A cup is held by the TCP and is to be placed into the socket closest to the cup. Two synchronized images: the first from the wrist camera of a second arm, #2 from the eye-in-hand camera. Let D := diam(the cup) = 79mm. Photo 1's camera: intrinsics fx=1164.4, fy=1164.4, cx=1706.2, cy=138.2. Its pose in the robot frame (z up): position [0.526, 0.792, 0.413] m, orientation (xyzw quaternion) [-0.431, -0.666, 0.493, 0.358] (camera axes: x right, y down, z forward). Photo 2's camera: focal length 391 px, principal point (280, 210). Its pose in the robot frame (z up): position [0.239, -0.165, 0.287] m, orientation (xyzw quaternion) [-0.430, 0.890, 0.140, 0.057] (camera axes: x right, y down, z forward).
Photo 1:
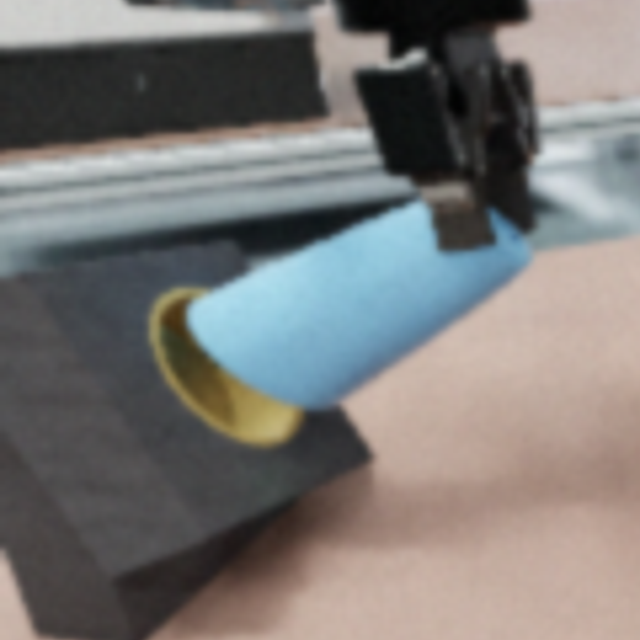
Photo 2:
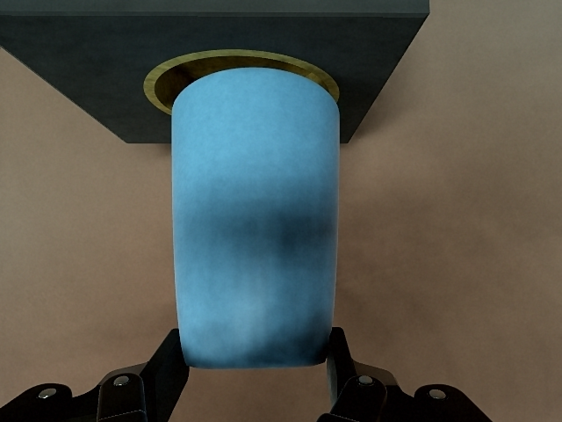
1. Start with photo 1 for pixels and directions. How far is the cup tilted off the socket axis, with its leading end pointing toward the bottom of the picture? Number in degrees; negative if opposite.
13
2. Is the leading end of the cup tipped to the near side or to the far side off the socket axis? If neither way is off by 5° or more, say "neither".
neither
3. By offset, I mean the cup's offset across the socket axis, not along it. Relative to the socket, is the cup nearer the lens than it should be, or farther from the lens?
Farther
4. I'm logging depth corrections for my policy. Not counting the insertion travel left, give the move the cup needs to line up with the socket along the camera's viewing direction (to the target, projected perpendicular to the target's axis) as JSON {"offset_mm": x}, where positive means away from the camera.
{"offset_mm": -6.3}
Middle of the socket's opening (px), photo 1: (231, 366)
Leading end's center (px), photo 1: (268, 354)
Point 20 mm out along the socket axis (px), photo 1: (281, 348)
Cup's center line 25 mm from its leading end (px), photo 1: (322, 323)
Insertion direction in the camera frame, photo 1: [-0.81, 0.40, -0.43]
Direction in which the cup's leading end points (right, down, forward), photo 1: [-0.71, 0.59, -0.38]
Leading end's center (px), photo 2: (256, 122)
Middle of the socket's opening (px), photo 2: (243, 99)
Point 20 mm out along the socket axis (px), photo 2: (243, 139)
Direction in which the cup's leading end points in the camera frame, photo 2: [-0.02, -0.94, 0.34]
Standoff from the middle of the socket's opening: 11.5 mm
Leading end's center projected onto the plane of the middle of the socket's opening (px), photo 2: (256, 99)
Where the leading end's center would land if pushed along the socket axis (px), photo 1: (239, 364)
